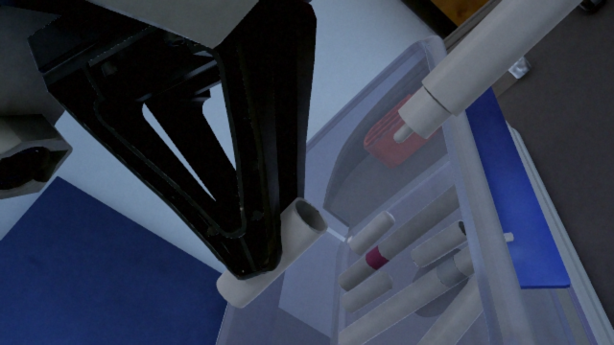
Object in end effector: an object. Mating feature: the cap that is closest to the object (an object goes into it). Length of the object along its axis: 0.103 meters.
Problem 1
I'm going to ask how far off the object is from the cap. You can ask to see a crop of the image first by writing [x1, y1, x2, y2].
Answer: [250, 0, 560, 310]
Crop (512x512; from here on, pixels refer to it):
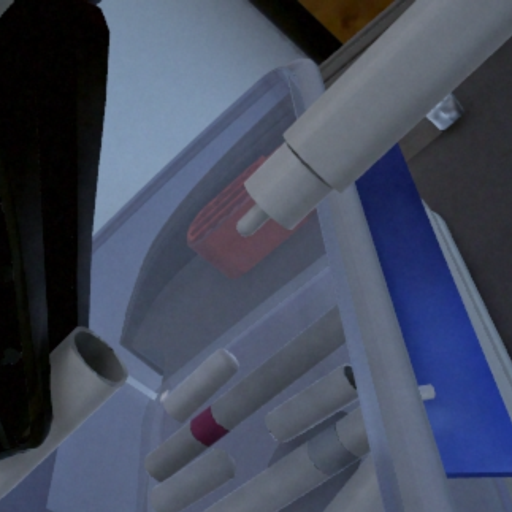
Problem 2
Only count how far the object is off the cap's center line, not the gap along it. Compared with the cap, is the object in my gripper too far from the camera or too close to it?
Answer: It's too far from the camera.
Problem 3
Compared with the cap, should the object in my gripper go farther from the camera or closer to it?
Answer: It should go closer to the camera.
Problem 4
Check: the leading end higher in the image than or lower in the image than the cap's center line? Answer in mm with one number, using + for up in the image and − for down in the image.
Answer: -1.6
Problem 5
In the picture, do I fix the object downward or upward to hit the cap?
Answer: Fix it upward in the picture.
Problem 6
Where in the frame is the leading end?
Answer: (239, 233)
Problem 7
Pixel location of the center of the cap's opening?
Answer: (99, 356)
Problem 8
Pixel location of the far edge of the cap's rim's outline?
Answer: (108, 347)
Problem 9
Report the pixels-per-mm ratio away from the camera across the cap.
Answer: 2.5
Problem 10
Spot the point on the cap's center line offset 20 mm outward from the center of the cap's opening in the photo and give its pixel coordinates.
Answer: (179, 278)
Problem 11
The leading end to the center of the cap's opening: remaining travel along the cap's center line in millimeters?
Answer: 31.8 mm
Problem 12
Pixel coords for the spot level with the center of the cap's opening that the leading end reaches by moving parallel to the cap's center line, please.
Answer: (108, 360)
